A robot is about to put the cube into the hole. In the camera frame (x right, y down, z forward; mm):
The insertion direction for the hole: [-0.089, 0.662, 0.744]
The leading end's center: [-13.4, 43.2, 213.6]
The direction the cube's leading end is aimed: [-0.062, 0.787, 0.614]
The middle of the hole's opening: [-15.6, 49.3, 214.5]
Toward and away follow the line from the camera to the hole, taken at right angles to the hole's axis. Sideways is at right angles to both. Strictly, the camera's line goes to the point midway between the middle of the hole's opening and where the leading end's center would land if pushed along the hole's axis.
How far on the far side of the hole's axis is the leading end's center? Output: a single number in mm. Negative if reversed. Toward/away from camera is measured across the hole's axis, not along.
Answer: 4.0

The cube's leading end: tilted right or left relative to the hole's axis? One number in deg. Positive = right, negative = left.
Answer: 2

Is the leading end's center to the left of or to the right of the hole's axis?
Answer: right

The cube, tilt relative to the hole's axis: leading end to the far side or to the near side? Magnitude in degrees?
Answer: near side, 10°
